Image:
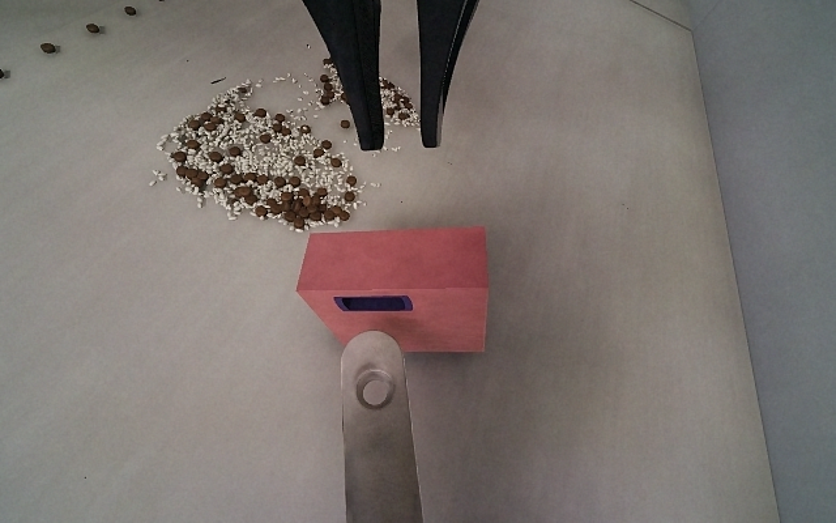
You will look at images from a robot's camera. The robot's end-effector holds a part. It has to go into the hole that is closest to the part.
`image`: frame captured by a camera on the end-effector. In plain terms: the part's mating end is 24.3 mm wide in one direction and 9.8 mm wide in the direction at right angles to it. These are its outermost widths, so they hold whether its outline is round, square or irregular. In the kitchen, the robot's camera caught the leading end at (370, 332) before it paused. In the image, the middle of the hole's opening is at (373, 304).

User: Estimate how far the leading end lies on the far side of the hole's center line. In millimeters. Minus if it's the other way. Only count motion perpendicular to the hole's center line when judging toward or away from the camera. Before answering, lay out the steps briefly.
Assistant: Leading end at (370, 332), hole at (373, 304)
Gap along the axis ≈ 12.9 mm
Pushed straight in, it lands at (374, 303)
Its miss has a component of 0.1 px toward the camera
Scale that way ≈ 0.99 px/mm
Offset = 0.1 / 0.99 = 0.1 mm
Answer: -0.1

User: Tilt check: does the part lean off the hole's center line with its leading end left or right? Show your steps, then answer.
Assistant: Leading end at (370, 332)
50 mm back along its center line: (381, 473)
If it were straight, that would be at (353, 475)
The difference has a component of 28.1 px right
At about 2.99 px/mm, that's 28.1 / 2.99 = 9.4 mm
Its back end leans asin(9.4 / 50) = 11° that way, so its leading end points left
Answer: Left

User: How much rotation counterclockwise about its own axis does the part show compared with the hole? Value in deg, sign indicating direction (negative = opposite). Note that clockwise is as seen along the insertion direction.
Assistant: -11

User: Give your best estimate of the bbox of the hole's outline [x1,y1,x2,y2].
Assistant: [339, 297, 406, 310]

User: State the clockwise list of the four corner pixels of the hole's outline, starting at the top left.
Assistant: (339, 298), (402, 297), (406, 309), (347, 310)

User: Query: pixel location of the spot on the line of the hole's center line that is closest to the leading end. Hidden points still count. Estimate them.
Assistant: (370, 332)
